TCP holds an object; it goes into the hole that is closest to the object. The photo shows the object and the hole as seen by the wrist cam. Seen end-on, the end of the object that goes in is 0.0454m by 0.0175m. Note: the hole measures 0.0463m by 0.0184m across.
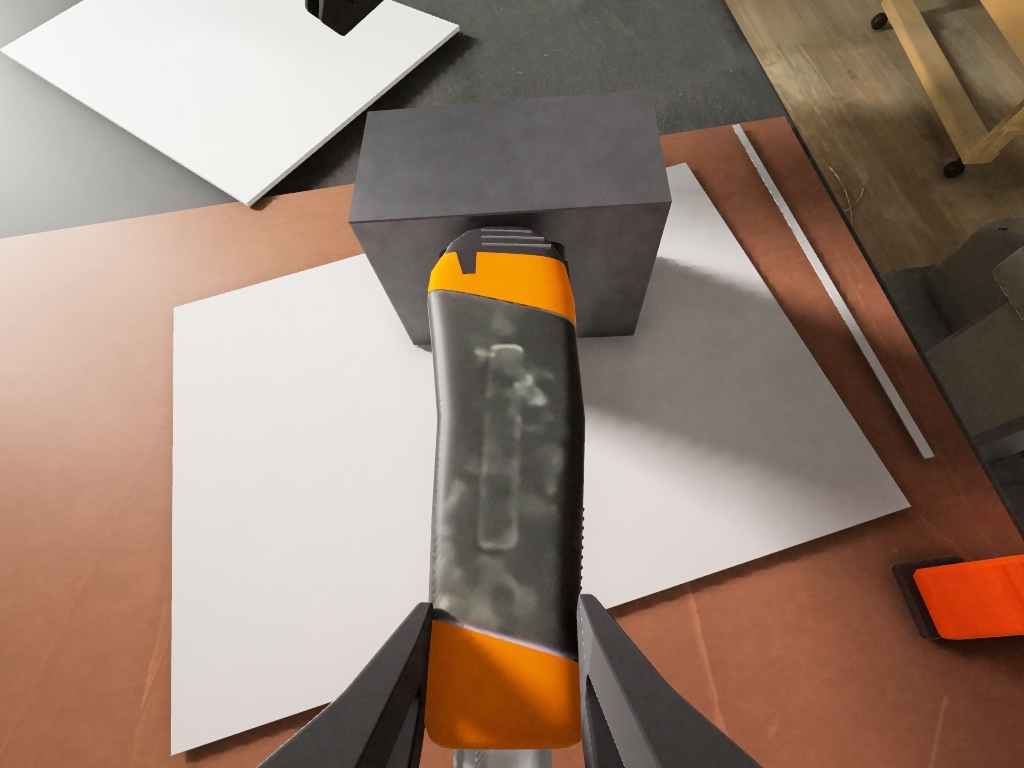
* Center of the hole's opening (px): (502, 259)
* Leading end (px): (502, 239)
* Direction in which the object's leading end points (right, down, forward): [0.00, -0.86, 0.50]
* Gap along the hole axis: 2.0 mm
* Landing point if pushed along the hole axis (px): (502, 235)
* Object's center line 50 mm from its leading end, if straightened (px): (502, 370)

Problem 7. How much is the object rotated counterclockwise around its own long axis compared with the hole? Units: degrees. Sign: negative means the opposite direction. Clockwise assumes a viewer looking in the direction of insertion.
-4

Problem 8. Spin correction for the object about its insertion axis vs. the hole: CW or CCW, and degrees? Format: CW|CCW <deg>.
CCW 4

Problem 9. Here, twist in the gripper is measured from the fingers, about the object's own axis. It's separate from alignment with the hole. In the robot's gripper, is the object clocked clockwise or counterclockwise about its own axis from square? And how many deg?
Counterclockwise, 2°

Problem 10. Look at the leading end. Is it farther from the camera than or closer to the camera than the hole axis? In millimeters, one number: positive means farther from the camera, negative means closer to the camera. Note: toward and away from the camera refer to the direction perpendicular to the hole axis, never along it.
-12.9

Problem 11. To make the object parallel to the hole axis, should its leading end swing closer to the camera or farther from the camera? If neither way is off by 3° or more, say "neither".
Closer

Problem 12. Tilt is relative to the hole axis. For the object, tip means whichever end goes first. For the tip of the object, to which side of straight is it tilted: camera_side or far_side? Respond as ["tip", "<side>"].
["tip", "far_side"]

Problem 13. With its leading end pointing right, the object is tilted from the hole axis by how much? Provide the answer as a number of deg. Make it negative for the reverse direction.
0
